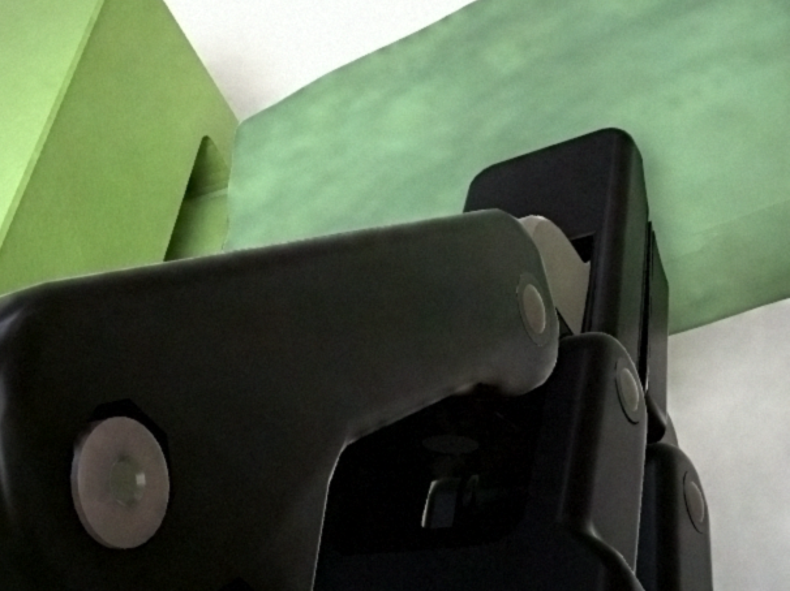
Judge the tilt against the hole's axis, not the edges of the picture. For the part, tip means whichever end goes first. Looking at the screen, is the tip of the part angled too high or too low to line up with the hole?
Too low
